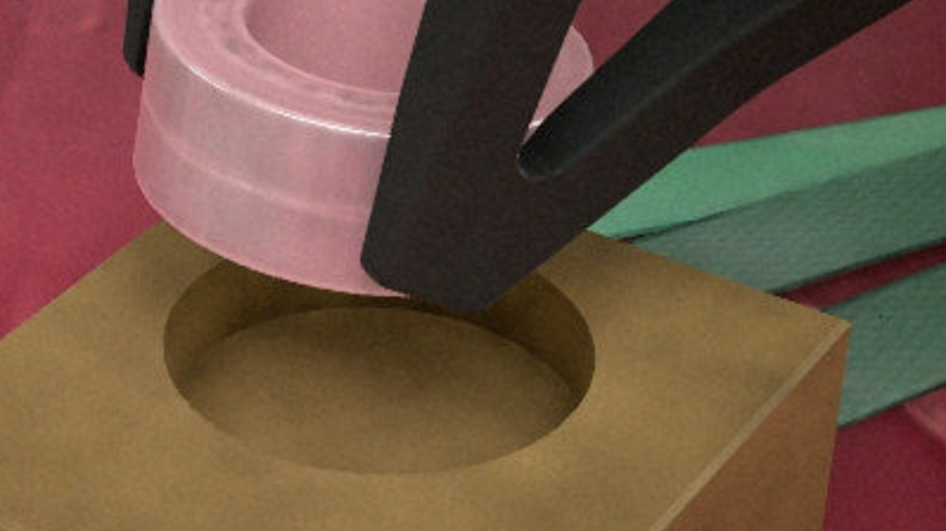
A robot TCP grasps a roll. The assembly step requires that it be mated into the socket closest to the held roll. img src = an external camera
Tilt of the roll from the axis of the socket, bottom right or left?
Left

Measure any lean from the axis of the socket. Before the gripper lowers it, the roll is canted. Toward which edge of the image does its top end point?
Right

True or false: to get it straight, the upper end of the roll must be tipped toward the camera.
True

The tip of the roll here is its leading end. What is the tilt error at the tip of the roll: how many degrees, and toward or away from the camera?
4° toward the camera

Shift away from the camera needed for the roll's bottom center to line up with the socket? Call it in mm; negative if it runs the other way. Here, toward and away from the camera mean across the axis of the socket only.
-1.2

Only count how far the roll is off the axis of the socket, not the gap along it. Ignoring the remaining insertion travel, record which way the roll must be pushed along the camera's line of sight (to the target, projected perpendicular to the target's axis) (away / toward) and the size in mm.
Toward, 1.2 mm

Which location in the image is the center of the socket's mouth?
(378, 344)

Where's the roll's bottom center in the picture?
(347, 186)

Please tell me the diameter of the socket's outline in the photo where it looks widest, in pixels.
433 px

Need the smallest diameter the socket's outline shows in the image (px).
245 px

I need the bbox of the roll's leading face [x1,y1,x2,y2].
[133, 86, 561, 298]

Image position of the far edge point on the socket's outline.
(382, 228)

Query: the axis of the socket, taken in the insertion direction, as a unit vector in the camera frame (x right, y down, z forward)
[-0.01, 0.85, 0.53]

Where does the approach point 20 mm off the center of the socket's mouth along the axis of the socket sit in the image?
(386, 170)

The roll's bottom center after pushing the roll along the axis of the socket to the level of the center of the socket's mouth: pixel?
(342, 335)

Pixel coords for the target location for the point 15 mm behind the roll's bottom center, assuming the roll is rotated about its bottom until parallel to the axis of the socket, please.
(353, 48)
